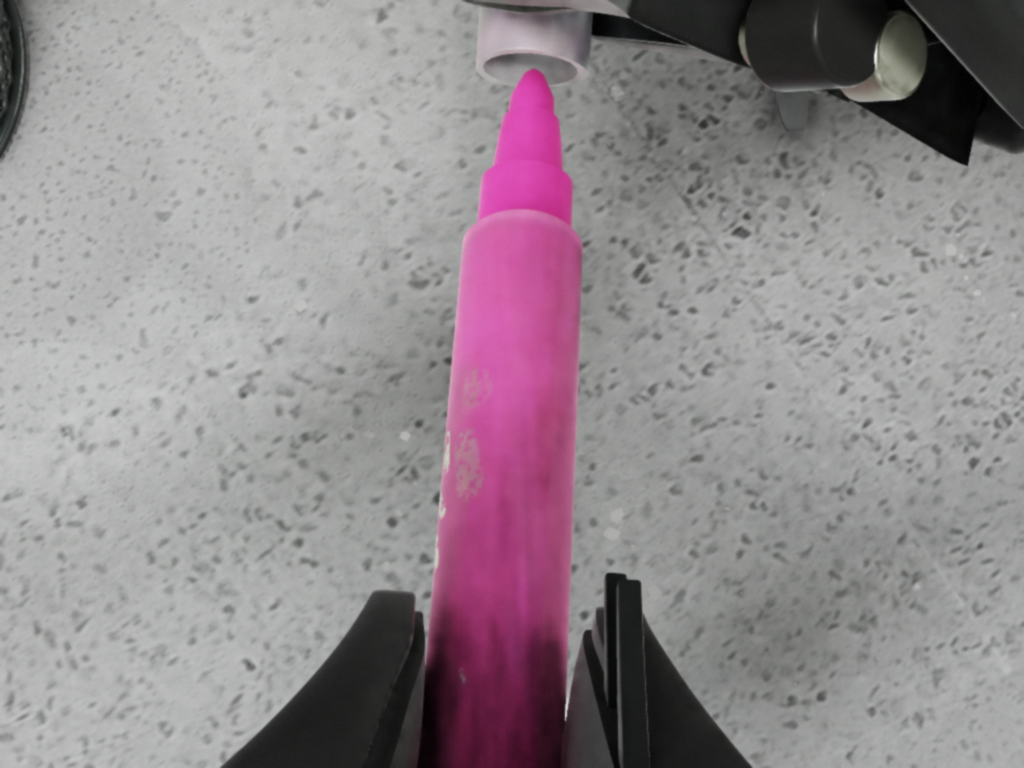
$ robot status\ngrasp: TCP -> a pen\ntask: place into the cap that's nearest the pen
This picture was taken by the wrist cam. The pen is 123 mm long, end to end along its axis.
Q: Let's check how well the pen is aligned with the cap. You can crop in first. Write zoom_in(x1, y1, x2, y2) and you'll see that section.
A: zoom_in(440, 20, 710, 290)
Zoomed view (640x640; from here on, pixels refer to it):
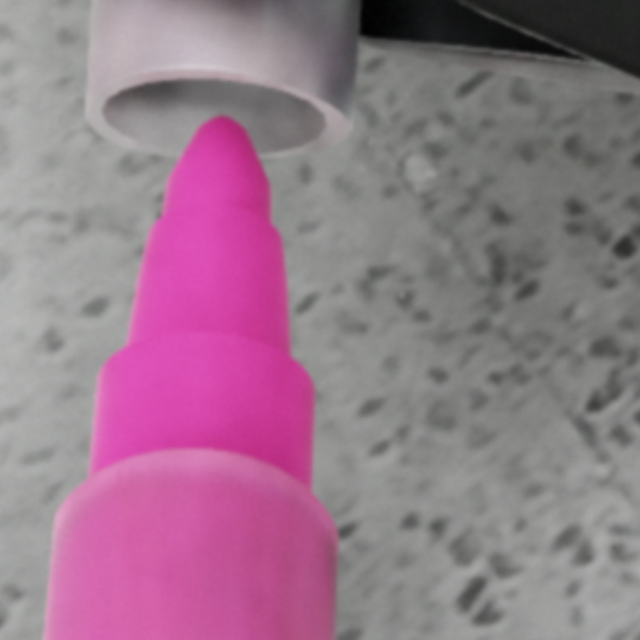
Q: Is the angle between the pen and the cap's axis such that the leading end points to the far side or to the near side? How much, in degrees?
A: Far side, 17°
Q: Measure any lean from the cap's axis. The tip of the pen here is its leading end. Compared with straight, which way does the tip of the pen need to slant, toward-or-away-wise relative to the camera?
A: Toward the camera
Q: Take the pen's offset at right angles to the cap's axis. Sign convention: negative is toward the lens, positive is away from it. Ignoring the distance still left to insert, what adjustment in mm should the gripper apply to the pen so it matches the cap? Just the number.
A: 1
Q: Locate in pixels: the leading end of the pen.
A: (222, 121)
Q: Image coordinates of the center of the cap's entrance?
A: (214, 118)
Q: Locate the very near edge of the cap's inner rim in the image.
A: (216, 78)
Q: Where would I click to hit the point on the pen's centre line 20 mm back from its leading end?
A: (203, 437)
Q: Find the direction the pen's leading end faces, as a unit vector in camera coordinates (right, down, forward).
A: [0.06, -0.93, 0.37]
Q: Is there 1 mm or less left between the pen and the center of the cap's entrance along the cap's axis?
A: Yes
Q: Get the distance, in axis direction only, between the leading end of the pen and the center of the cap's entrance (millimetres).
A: 0 mm
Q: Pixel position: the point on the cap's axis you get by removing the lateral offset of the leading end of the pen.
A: (213, 126)
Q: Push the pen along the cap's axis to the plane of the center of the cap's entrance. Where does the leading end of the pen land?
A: (223, 113)
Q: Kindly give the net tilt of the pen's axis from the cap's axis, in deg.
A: 17°
